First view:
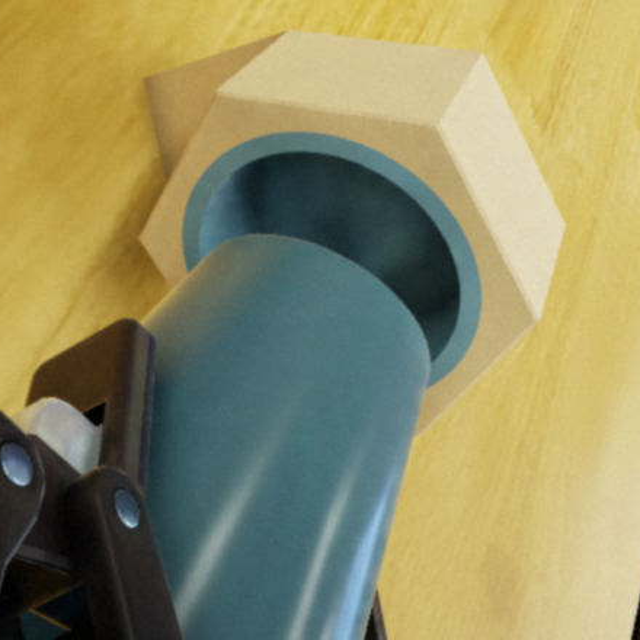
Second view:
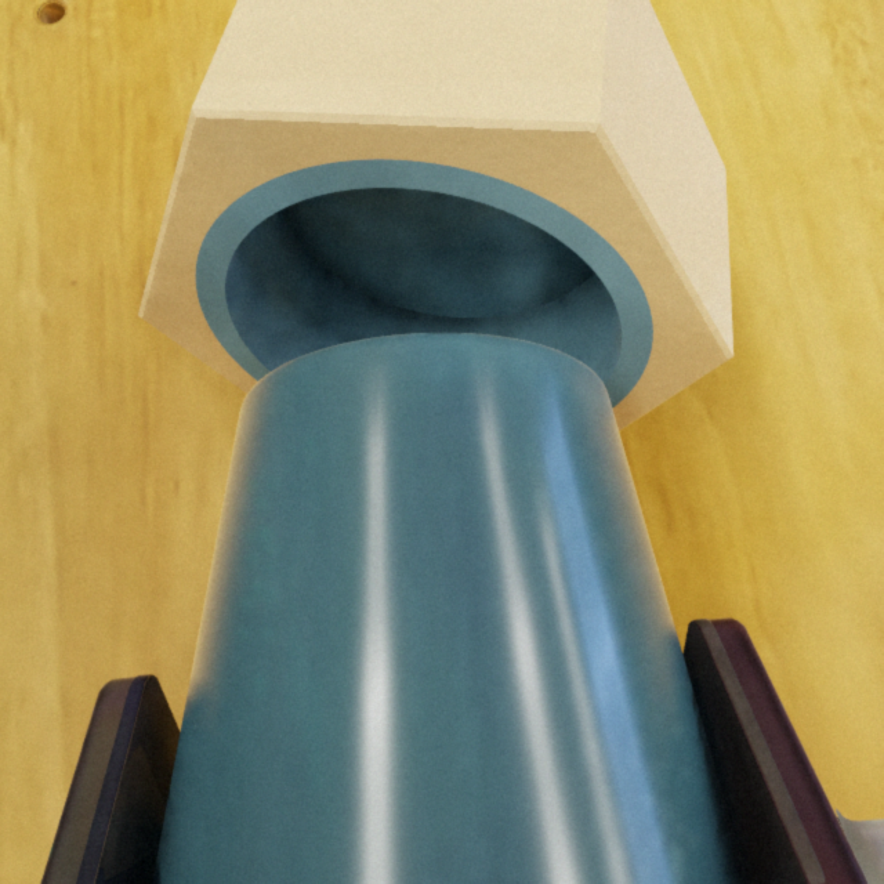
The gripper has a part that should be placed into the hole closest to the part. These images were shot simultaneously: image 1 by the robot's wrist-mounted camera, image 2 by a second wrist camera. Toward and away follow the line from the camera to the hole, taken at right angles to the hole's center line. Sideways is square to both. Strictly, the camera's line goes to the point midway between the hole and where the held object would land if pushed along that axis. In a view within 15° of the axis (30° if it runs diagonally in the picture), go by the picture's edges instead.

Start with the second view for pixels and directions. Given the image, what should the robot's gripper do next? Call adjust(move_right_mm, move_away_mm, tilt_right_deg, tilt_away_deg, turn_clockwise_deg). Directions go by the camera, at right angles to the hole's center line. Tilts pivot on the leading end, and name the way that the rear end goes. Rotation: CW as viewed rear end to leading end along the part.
adjust(-2.5, 2.5, -12, -9, 0)
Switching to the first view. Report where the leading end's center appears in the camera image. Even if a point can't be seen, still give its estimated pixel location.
[314, 321]
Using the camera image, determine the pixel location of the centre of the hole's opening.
[323, 277]
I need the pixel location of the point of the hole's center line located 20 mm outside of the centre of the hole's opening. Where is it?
[291, 327]
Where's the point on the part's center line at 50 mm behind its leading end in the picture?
[202, 520]
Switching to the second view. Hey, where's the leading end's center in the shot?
[424, 407]
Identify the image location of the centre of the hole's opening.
[421, 337]
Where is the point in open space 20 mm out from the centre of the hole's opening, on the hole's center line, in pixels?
[401, 443]
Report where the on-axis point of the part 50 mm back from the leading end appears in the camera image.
[442, 755]
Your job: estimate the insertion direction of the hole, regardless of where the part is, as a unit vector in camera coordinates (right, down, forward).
[0.14, -0.86, 0.48]
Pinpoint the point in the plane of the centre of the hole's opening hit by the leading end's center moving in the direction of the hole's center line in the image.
[438, 331]
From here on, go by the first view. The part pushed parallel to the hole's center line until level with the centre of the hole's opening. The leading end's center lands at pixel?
[336, 285]
